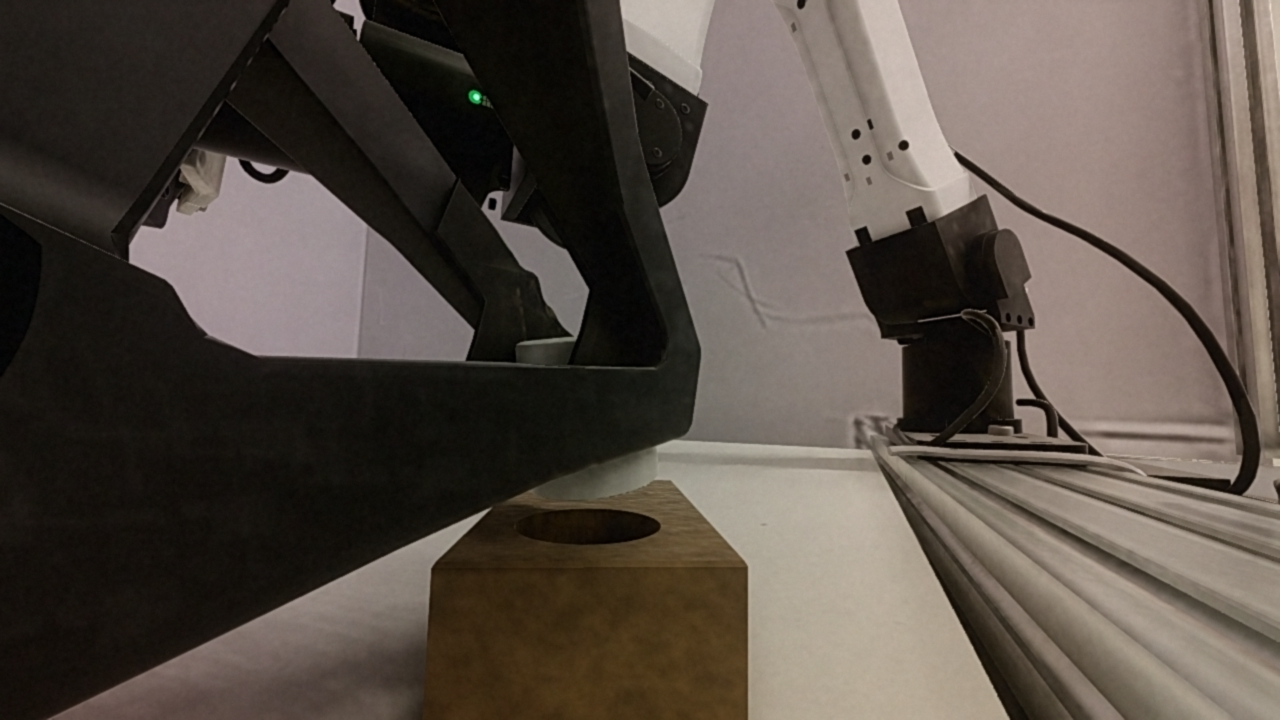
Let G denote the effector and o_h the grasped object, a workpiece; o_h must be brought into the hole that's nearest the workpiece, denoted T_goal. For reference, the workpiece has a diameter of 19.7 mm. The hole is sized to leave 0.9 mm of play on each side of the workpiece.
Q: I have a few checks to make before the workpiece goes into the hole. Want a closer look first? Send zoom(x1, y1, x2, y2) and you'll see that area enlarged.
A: zoom(470, 390, 750, 670)
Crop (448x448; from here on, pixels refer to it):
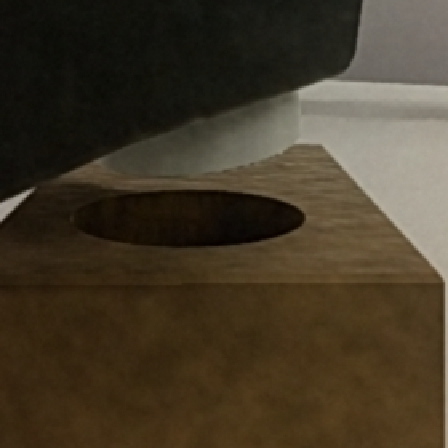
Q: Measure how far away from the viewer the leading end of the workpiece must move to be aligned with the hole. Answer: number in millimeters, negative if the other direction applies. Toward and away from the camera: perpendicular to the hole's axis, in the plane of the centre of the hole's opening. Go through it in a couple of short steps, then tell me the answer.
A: Bottom at [197, 139], hole at [189, 214]
Gap along the axis ≈ 6.9 mm
Pushed straight in, it lands at [195, 214]
Its miss has a component of 0.3 px toward the viewer
Scale that way ≈ 2.62 px/mm
Offset = 0.3 / 2.62 = 0.1 mm
Final answer: 0.1
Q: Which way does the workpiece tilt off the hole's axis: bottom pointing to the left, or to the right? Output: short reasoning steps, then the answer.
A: Bottom at [197, 139]
10 mm back along its center line: [188, 34]
If it were straight, that would be at [200, 32]
The difference has a component of 12.2 px to the left
At about 10.66 px/mm, that's 12.2 / 10.66 = 1.1 mm
Its upper end leans asin(1.1 / 10) = 6° that way, so its bottom points to the right
Final answer: right
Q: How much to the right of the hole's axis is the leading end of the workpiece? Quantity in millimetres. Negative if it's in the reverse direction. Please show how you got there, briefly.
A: Bottom at [197, 139], hole at [189, 214]
Gap along the axis ≈ 6.9 mm
Pushed straight in, it lands at [195, 214]
Its miss has a component of 5.8 px to the right
Scale that way ≈ 10.76 px/mm
Offset = 5.8 / 10.76 = 0.5 mm
Final answer: 0.5
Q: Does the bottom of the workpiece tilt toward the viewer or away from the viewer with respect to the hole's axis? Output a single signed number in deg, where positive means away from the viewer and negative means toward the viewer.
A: 9
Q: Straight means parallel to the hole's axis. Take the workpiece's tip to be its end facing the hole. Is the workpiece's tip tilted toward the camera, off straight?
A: No.
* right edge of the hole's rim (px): [304, 214]
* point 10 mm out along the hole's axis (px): [193, 105]
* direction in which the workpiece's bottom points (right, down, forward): [0.08, 0.99, 0.08]
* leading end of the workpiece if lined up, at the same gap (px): [192, 139]
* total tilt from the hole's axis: 11°
